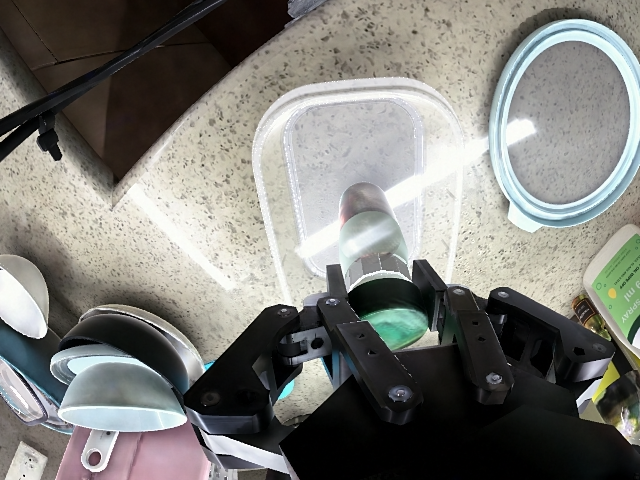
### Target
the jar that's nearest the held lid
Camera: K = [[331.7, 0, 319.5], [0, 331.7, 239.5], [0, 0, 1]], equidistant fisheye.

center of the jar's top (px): (381,297)
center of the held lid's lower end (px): (381,304)
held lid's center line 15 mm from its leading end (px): (386,329)
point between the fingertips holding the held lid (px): (375,277)
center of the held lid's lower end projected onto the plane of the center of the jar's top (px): (379,293)
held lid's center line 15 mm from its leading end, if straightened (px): (385,327)
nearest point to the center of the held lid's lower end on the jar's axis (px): (383,308)

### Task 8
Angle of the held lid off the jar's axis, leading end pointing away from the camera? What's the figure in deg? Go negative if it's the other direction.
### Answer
-9

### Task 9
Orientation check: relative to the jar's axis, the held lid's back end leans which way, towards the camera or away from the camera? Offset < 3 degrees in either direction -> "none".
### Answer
away

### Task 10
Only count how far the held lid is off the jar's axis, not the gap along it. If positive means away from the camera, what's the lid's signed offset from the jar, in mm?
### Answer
-3 mm

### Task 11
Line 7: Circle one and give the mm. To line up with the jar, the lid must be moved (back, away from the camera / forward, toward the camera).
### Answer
Back, away from the camera, 3 mm

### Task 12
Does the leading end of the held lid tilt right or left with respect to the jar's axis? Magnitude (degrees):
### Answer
left, 1 degree
